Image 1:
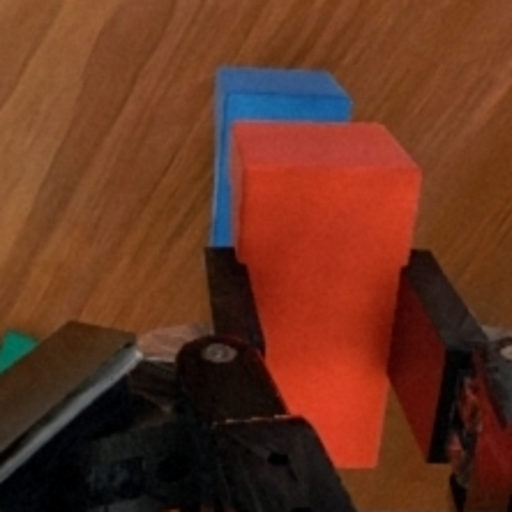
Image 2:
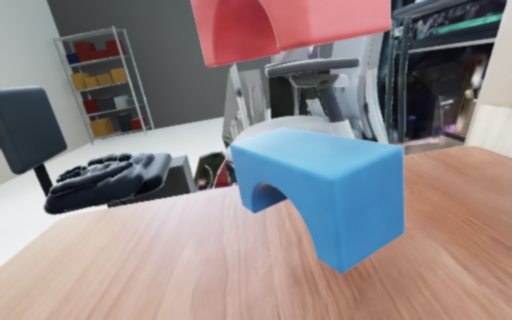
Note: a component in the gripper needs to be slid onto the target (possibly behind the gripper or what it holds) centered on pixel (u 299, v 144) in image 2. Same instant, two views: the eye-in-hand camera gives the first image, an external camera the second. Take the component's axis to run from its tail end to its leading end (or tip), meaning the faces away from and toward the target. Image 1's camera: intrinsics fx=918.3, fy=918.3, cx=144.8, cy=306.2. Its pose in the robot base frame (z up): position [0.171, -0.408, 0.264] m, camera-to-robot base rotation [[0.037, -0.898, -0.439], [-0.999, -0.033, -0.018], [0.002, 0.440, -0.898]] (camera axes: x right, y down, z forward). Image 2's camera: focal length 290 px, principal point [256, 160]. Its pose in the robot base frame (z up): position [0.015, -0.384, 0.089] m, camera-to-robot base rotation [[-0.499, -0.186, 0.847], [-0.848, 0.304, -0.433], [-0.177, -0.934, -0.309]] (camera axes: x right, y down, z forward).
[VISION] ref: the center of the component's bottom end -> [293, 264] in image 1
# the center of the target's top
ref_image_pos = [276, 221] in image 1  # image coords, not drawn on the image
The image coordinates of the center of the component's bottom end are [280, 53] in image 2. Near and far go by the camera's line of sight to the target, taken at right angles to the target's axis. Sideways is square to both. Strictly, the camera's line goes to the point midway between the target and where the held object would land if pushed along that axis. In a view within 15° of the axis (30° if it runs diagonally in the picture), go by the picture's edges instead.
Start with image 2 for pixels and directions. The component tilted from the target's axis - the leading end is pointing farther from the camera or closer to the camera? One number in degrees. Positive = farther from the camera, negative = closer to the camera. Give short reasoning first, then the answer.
If it were straight, the component would be seen about 91° from end-on
It's seen about 91° from end-on
Its tail end leans 91 - 91 = 0°
Final answer: 0

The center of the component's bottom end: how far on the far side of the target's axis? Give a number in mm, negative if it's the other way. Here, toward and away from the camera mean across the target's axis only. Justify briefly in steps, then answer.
Image 2: leading end at [280, 53], target at [299, 144]
Image 1: leading end at [293, 264], target at [276, 221]
Let g be the gap along the axis, d the offset away from image 2's camera, and s the offset to the right in image 2
s ≈ -2.1 mm
In image 2 it looks 30.2 mm out along the axis: 0.96 g + 0.28 d = 30.2
In image 1 it looks 0.3 mm across the axis (right is positive): 0.87 d + 0.5 s = 0.3
Solving: g = 31.0 mm, d = 1.6 mm
Final answer: 1.6

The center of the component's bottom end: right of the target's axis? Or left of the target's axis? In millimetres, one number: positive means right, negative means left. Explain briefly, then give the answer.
Leading end at [280, 53], target at [299, 144]
Gap along the axis ≈ 31.0 mm
Pushed straight on, it lands at [293, 143]
Its miss has a component of 6.0 px left
Scale that way ≈ 2.85 px/mm
Offset = 6.0 / 2.85 = 2.1 mm
Final answer: -2.1

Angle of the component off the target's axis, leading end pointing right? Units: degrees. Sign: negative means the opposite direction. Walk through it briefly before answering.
Leading end at [280, 53]
10 mm back along its center line: [275, 19]
If it were straight, that would be at [276, 19]
The difference has a component of 0.2 px left
At about 3.23 px/mm, that's 0.2 / 3.23 = 0.1 mm
Its tail end leans asin(0.1 / 10) = 1° that way, so its leading end points right
Final answer: 1
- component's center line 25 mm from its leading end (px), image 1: [311, 319]
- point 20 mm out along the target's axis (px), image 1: [288, 254]
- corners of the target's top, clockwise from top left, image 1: [225, 92], [354, 97], [321, 336], [206, 332]
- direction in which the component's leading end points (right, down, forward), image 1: [0.01, -0.44, 0.90]
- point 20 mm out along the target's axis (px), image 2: [292, 86]
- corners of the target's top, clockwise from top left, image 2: [227, 143], [283, 126], [406, 144], [331, 178]
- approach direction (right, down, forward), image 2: [0.18, 0.93, 0.31]
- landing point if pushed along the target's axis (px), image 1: [273, 211]
